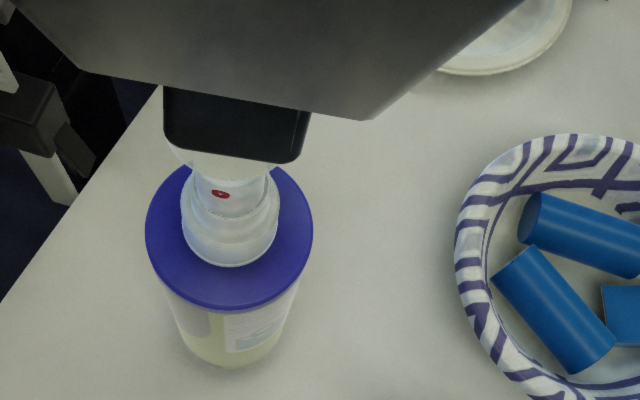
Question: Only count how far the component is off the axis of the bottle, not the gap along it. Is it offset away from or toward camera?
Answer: Toward

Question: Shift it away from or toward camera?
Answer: Away

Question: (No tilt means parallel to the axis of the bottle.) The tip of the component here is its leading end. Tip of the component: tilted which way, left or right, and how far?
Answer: 6° to the left

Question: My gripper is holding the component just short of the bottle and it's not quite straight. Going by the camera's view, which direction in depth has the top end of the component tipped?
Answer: Away from the camera
